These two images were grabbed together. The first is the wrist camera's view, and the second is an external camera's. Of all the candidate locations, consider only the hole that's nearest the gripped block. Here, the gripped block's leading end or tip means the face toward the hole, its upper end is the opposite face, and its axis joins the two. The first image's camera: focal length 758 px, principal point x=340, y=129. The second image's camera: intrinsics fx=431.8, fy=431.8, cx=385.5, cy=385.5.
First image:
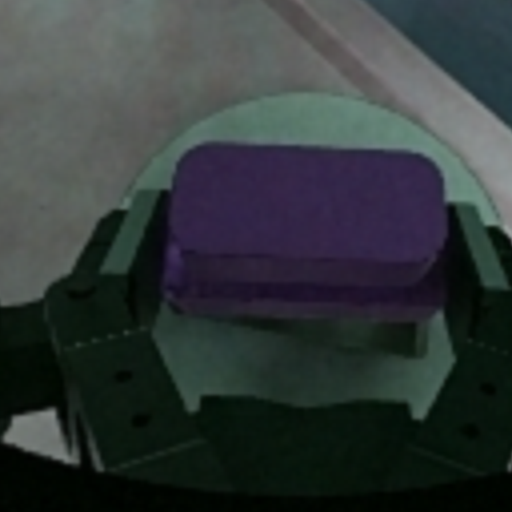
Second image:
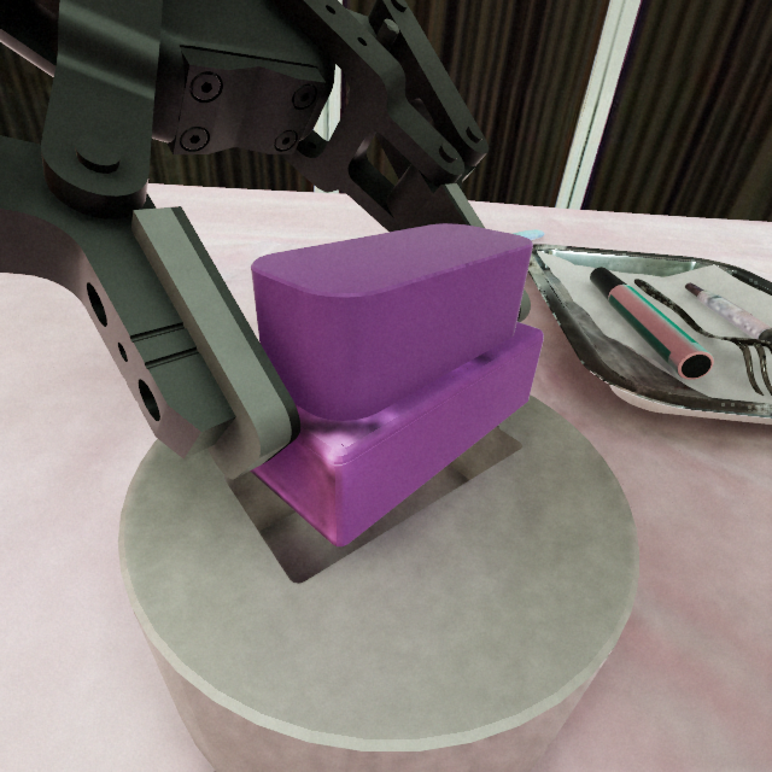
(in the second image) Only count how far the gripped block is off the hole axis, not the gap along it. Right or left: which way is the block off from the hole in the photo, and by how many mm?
Right, 2.6 mm
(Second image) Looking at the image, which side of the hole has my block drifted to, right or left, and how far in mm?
Right, 2.6 mm
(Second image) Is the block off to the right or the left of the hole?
It's off to the right.
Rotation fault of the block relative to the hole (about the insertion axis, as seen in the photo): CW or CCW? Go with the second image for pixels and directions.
CCW
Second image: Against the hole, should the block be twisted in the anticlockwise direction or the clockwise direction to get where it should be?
clockwise
